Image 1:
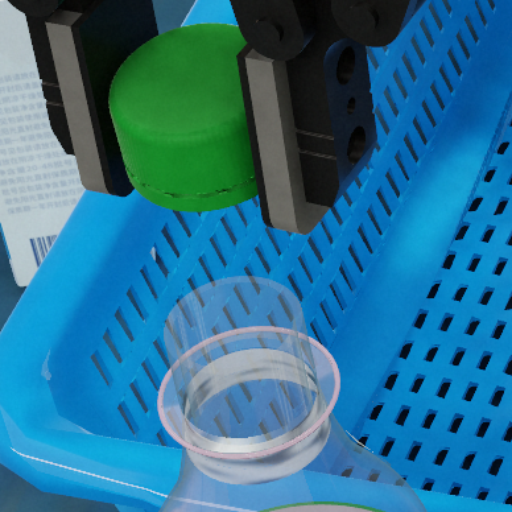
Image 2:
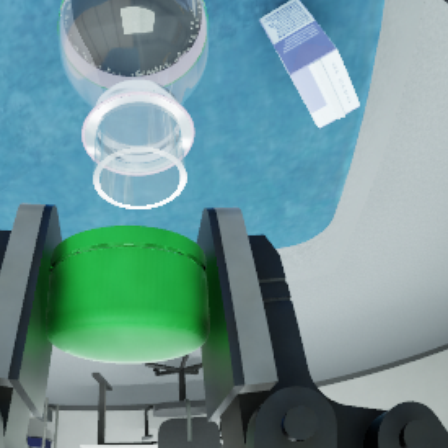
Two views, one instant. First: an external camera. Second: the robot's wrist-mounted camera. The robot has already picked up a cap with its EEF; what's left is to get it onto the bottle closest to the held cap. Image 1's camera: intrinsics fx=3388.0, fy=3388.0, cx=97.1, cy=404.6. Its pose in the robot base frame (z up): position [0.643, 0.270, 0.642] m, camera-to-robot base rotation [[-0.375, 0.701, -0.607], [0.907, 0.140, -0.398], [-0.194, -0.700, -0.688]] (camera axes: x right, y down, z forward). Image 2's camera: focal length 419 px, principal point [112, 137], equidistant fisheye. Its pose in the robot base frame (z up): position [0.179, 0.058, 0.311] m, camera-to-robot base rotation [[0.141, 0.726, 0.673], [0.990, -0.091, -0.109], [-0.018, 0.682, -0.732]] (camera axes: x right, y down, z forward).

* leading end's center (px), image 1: [213, 149]
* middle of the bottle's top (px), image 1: [232, 324]
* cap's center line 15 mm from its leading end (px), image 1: [194, 85]
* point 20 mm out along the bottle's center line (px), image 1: [213, 241]
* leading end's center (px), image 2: [128, 264]
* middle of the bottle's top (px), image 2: [139, 180]
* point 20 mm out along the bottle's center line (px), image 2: [141, 244]
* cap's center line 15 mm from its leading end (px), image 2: [127, 336]
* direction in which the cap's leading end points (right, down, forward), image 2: [0.03, -0.72, 0.69]
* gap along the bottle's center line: 31.3 mm
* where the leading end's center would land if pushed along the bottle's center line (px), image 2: [127, 153]
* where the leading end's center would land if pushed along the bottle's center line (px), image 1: [243, 281]

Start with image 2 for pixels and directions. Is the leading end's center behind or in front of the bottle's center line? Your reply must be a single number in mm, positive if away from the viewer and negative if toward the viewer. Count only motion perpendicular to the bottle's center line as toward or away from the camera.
-10.5

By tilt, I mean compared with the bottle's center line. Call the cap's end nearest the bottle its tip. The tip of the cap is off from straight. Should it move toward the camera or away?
away

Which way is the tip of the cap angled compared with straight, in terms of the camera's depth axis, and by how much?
Toward the camera, 3°
